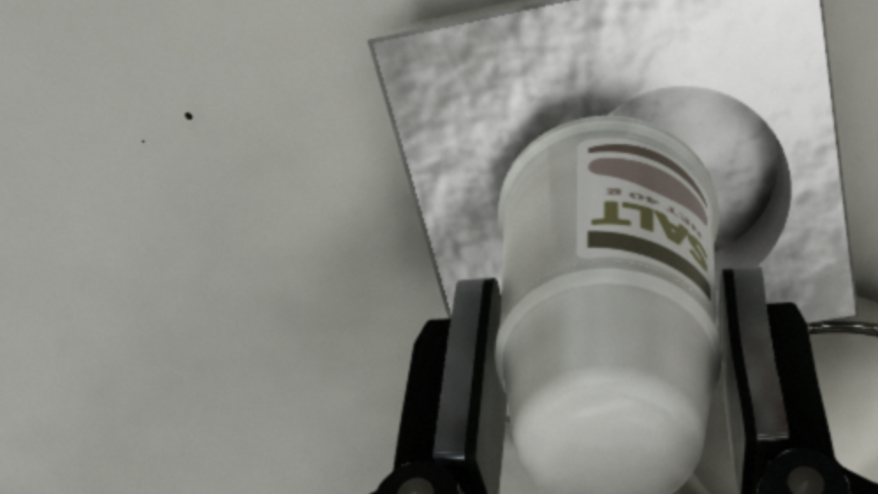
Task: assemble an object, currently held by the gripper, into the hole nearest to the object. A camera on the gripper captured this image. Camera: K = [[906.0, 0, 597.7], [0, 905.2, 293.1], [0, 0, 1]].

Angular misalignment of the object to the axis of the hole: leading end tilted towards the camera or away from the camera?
towards
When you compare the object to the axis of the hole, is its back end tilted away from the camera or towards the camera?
away
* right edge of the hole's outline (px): (790, 202)
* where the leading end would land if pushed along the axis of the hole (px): (613, 190)
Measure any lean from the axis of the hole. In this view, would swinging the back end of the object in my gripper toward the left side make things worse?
No
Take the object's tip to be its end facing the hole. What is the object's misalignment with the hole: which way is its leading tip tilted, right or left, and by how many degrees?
Left, 3 degrees
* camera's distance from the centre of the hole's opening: 20.9 cm
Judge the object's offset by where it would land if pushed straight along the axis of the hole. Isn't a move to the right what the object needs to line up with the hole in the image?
Yes
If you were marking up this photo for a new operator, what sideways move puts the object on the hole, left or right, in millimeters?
Right, 15.6 mm
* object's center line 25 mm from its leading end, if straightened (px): (600, 256)
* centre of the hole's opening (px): (681, 196)
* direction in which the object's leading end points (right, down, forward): [0.02, -0.57, 0.82]
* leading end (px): (608, 216)
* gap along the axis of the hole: 19.8 mm
